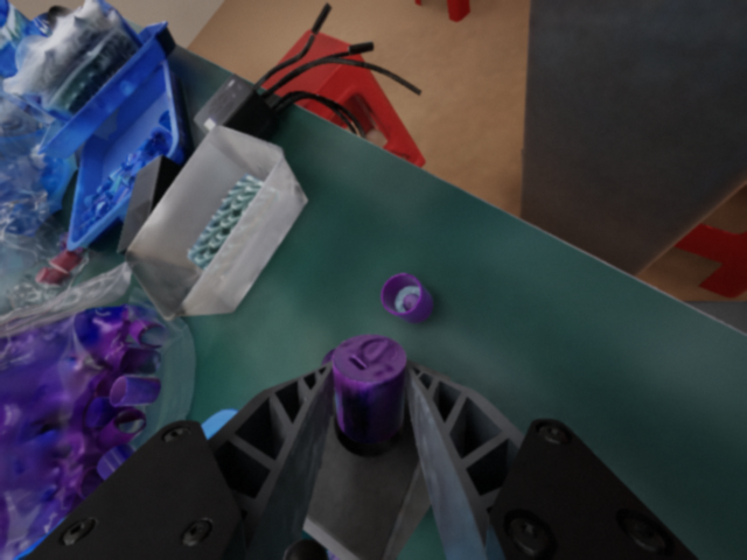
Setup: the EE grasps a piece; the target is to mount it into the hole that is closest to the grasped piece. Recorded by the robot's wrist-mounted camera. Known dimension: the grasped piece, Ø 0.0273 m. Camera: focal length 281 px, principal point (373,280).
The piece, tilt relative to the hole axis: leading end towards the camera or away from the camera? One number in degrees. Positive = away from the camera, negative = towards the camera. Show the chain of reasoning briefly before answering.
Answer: If it were straight, the piece would be seen about 30° from end-on
It's seen about 40° from end-on
Its tail end leans 40 - 30 = 10° away from the camera, so its leading end points towards the camera
=> -10

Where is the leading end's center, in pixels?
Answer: (370,413)

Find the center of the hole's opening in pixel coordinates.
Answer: (368,419)

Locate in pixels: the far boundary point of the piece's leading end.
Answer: (369,388)

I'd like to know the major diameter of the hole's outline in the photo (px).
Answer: 70 px

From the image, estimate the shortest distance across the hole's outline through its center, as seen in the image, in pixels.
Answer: 68 px

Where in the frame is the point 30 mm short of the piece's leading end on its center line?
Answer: (369,355)

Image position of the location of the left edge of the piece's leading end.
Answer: (337,414)

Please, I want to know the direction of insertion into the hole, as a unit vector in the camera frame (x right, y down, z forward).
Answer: [0.00, 0.82, 0.57]

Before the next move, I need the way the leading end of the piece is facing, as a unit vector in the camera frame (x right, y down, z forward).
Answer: [0.01, 0.91, 0.41]

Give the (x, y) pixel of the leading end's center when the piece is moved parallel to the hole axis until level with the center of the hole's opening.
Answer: (370,418)

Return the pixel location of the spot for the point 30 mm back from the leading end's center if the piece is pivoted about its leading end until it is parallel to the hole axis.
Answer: (369,367)
